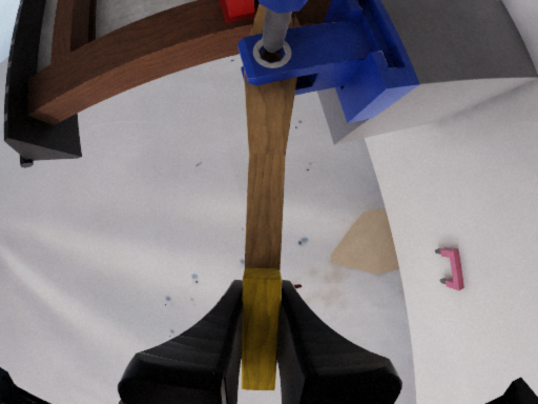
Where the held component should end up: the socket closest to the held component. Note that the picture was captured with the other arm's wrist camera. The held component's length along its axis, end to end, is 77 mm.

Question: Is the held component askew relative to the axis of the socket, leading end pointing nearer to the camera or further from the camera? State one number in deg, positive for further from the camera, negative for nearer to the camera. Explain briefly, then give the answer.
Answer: If it were straight, the held component would be seen about 32° from end-on
It's seen about 29° from end-on
Its rear end leans 32 - 29 = 3° nearer to the camera, so its leading end points further from the camera
Final answer: 3

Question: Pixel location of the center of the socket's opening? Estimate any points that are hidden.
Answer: (272, 51)

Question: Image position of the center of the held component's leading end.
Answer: (271, 48)

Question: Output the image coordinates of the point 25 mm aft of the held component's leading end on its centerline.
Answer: (278, 11)

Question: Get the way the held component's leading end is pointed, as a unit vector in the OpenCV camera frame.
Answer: [-0.08, -0.07, 0.99]

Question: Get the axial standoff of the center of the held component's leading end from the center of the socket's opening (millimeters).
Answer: 1.8 mm

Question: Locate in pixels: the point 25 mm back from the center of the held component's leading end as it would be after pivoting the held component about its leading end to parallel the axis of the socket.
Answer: (276, 8)

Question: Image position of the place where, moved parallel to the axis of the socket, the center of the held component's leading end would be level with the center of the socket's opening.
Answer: (271, 50)

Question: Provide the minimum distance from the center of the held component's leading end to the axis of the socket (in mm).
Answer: 0.8 mm
